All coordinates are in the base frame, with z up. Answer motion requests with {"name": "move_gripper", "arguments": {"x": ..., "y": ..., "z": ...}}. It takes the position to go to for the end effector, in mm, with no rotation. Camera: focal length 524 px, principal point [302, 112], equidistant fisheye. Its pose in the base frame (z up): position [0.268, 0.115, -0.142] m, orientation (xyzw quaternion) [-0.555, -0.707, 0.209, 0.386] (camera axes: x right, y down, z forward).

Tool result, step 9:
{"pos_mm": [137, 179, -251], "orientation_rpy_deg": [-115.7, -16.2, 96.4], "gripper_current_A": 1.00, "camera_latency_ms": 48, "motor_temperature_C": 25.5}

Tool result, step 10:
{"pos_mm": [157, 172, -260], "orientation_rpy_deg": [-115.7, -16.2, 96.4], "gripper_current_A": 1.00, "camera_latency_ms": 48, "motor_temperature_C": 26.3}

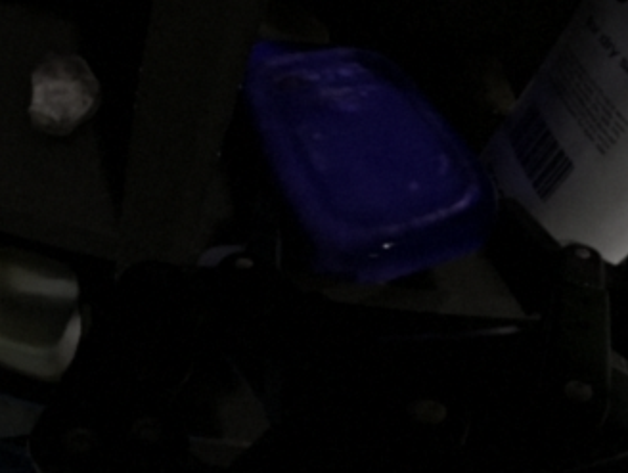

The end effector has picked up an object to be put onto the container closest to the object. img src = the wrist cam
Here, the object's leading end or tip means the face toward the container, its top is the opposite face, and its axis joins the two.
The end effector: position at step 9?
[137, 179, -251]
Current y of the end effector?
172
